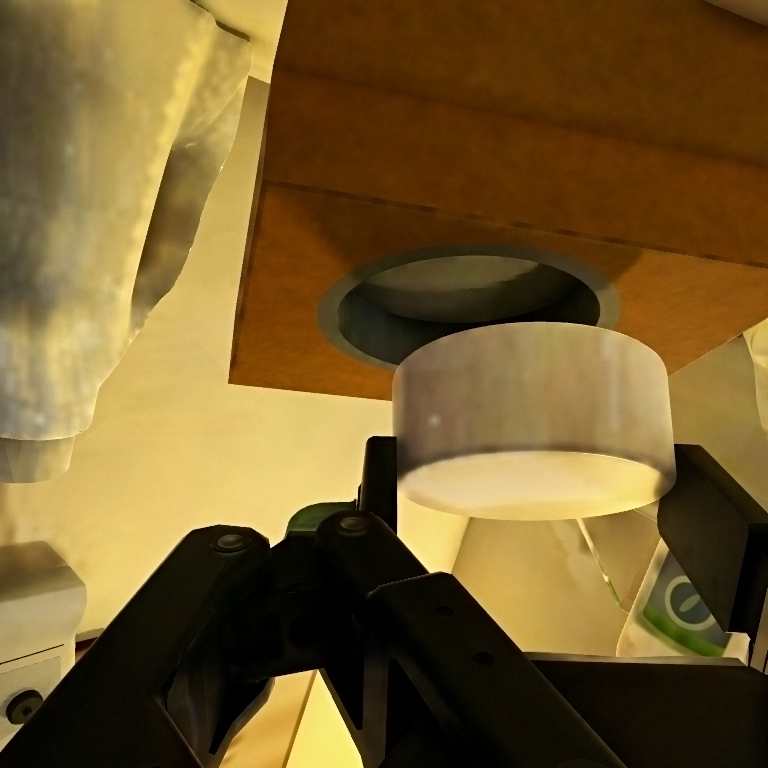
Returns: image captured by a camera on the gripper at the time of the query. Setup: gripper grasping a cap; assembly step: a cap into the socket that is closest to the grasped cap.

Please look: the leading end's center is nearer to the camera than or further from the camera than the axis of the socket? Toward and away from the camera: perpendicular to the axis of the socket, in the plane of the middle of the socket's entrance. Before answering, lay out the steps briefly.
Leading end at (524, 380), socket at (465, 323)
Gap along the axis ≈ 18.0 mm
Pushed straight in, it lands at (521, 310)
Its miss has a component of 9.8 px nearer to the camera
Scale that way ≈ 1.8 px/mm
Offset = 9.8 / 1.8 = 5.4 mm
So: nearer

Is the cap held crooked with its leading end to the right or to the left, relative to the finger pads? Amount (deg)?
0 deg

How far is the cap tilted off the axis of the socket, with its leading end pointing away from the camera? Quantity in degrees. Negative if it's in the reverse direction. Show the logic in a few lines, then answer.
If it were straight, the cap would be seen about 69° from end-on
It's seen about 67° from end-on
Its back end leans 69 - 67 = 2° nearer to the camera, so its leading end points further from the camera
So: 2

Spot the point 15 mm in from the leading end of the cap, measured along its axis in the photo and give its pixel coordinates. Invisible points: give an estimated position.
(527, 441)

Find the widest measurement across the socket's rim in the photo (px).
264

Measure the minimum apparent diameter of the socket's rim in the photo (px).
116

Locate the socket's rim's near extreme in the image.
(457, 255)

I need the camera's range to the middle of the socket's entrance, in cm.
18.7 cm

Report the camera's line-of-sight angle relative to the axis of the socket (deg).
64

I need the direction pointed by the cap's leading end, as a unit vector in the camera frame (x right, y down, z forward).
[0.04, -0.92, 0.39]

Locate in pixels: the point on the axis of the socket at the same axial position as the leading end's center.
(467, 390)
